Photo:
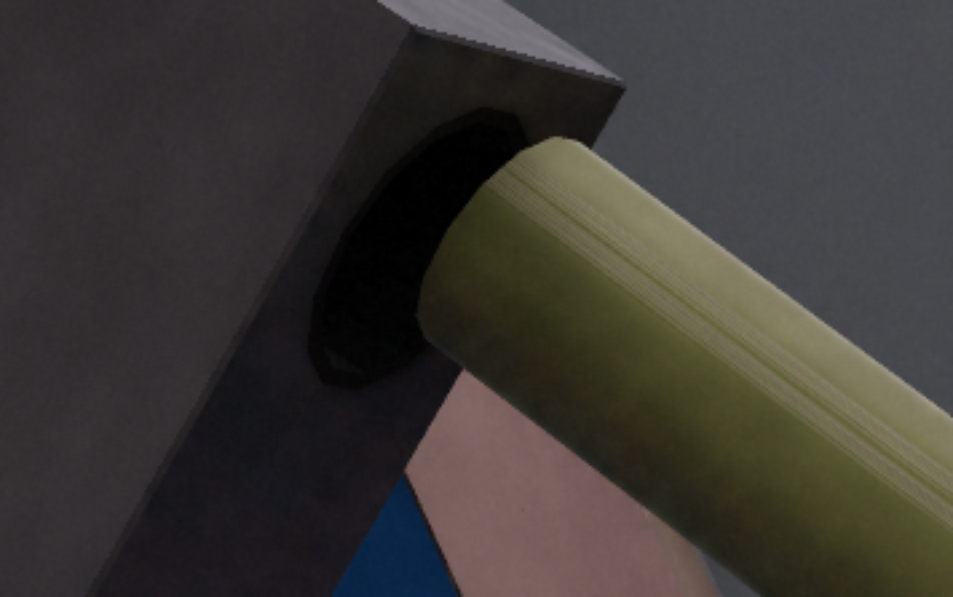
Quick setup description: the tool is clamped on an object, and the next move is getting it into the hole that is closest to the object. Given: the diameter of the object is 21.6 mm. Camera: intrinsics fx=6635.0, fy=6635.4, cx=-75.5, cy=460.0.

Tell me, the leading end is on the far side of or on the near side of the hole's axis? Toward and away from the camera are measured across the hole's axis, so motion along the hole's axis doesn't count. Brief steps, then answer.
Leading end at (502, 240), hole at (419, 249)
Gap along the axis ≈ 3.9 mm
Pushed straight in, it lands at (468, 217)
Its miss has a component of 22.2 px to the far side
Scale that way ≈ 5.11 px/mm
Offset = 22.2 / 5.11 = 4.3 mm
=> Far side
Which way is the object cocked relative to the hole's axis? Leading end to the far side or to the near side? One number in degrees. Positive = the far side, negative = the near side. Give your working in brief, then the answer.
If it were straight, the object would be seen about 64° from end-on
It's seen about 66° from end-on
Its tail end leans 66 - 64 = 2° to the far side, so its leading end points to the near side
=> -2
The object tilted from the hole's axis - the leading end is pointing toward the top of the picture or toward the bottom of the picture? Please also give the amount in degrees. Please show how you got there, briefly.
Leading end at (502, 240)
30 mm back along its center line: (761, 435)
If it were straight, that would be at (767, 421)
The difference has a component of 14.9 px toward the bottom of the picture
At about 11.88 px/mm, that's 14.9 / 11.88 = 1.3 mm
Its tail end leans asin(1.3 / 30) = 2° that way, so its leading end points toward the top of the picture
=> 2° up
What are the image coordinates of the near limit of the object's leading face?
(459, 211)
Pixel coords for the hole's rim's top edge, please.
(503, 128)
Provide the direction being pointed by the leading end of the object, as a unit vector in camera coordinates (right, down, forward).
[-0.69, -0.57, 0.45]
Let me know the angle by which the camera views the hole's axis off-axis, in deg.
64
